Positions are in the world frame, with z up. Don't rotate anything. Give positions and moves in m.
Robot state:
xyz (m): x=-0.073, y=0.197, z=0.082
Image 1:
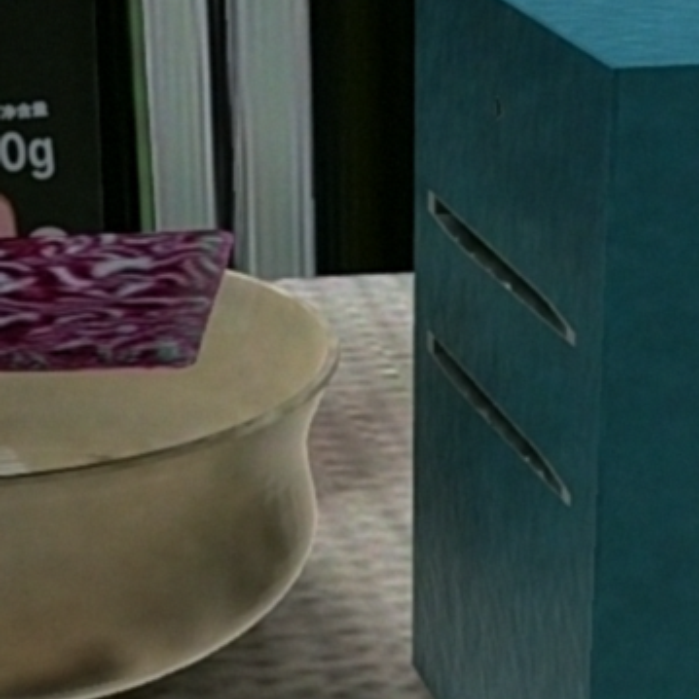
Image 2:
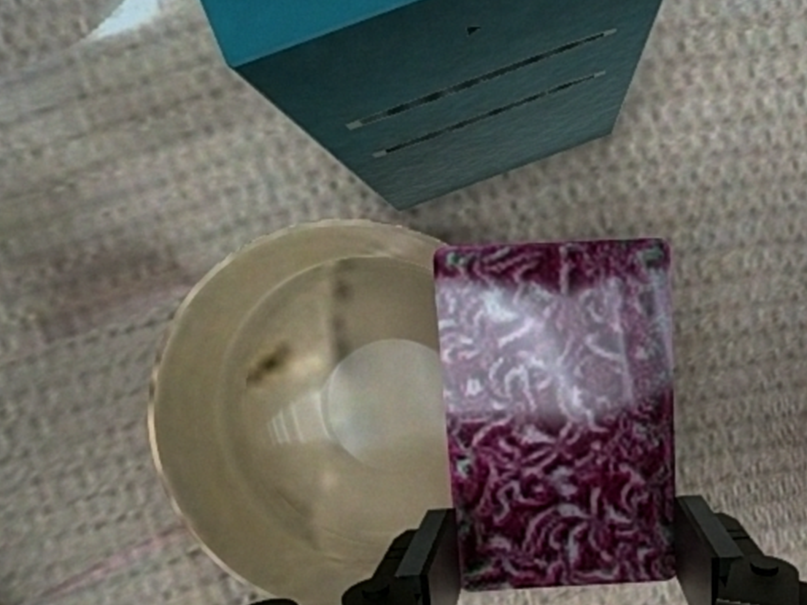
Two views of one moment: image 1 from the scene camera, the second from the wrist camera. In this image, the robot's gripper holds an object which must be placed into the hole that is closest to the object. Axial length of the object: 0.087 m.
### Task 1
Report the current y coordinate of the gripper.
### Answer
0.197 m
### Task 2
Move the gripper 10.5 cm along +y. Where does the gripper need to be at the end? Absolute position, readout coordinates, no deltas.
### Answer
x=-0.073, y=0.302, z=0.082
